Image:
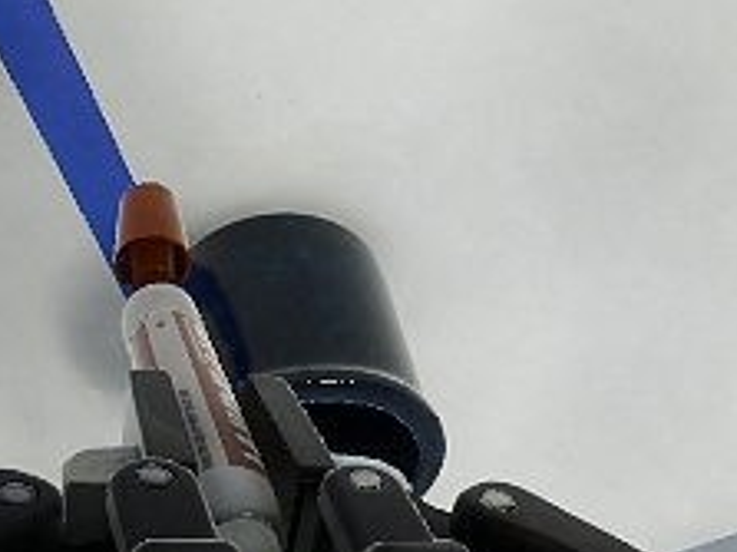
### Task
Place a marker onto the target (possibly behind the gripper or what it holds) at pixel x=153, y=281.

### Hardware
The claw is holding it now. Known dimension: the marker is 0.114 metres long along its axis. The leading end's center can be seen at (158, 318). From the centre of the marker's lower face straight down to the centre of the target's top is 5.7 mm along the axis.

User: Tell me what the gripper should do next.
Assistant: Tilt the marker's tail end 6 degrees left and 23 degrees away from the camera, pivoting on its leading end. Shift the marker 0.6 mm left and 6.8 mm toward the camera. Then slide it straight on.
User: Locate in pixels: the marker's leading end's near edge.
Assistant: (154, 283)
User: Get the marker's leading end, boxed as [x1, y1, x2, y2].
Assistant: [120, 282, 196, 353]
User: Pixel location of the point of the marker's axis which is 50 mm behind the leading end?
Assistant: (193, 420)
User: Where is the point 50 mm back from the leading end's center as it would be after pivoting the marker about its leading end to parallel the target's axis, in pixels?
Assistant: (170, 496)
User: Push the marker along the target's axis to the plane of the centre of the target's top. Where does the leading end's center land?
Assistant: (157, 301)
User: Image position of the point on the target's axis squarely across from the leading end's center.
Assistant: (154, 297)
